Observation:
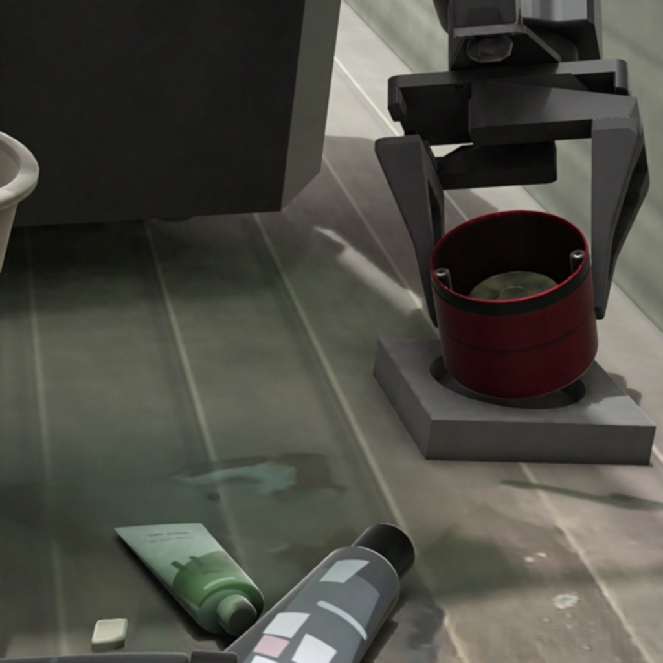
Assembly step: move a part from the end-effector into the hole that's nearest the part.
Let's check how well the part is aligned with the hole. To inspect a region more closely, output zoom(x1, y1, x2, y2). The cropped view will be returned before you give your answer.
zoom(383, 190, 663, 470)
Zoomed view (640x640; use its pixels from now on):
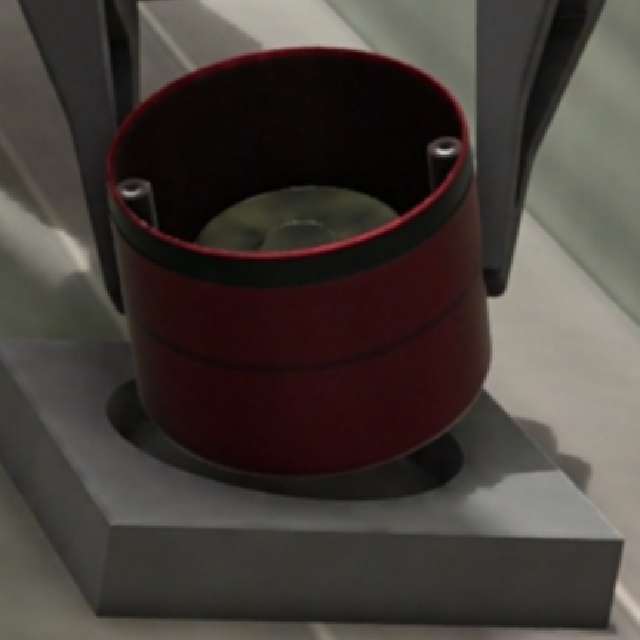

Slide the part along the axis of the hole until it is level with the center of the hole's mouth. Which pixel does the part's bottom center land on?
[303, 437]

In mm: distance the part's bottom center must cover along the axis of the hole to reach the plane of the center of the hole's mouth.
13.8 mm

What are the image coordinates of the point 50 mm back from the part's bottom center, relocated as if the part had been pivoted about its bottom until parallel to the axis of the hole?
[355, 113]

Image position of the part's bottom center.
[314, 368]

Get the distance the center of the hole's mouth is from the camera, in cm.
82.5 cm

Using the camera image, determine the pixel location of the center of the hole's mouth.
[284, 431]

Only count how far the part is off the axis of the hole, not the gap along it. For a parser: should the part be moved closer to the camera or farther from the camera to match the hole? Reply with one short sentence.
It should be moved farther from the camera.

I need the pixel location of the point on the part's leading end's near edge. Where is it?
[311, 481]

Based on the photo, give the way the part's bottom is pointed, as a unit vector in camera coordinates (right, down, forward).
[0.16, 0.79, 0.59]

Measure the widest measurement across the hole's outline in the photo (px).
361 px

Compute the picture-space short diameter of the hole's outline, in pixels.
122 px

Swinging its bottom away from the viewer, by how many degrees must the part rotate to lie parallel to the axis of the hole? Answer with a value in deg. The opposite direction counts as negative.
-20

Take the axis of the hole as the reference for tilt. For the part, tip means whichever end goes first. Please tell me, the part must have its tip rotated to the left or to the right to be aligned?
To the left.

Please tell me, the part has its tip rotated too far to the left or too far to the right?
Too far to the right.

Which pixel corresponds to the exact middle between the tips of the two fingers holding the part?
[305, 296]
